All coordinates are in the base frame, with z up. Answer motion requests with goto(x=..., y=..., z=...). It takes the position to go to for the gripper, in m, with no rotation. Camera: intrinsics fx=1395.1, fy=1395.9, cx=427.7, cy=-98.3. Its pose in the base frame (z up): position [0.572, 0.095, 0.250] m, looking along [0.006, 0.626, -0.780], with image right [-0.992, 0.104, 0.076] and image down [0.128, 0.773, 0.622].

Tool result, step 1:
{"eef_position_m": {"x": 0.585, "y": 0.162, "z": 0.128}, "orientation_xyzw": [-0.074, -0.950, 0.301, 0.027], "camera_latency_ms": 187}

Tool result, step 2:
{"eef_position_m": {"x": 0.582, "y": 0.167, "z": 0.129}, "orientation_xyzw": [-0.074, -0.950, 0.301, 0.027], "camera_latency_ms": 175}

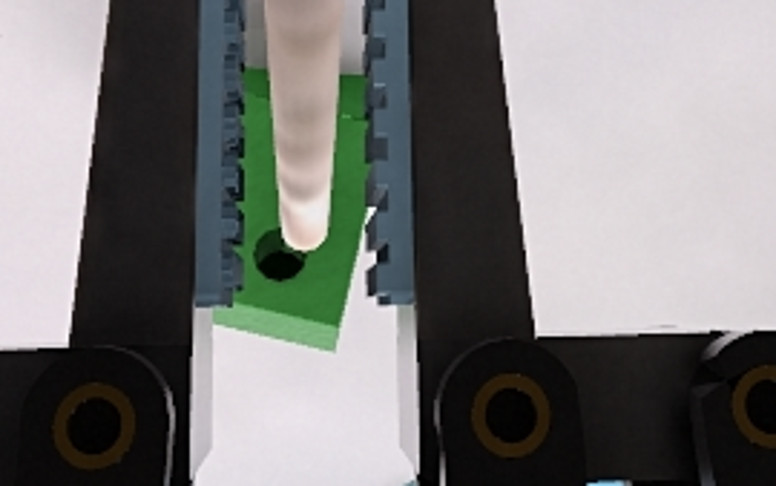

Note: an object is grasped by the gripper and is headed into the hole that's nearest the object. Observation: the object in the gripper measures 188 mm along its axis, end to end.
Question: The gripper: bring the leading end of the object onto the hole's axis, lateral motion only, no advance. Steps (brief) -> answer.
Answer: Now at {"x": 0.582, "y": 0.167, "z": 0.129}
Move by {"x": 0.004, "y": -0.002, "z": -0.003}
x: 0.582 + 0.004 = 0.586
y: 0.167 - 0.002 = 0.165
z: 0.129 - 0.003 = 0.126
Answer: goto(x=0.586, y=0.165, z=0.126)
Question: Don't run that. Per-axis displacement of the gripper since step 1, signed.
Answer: {"x": -0.003, "y": 0.005, "z": 0.001}
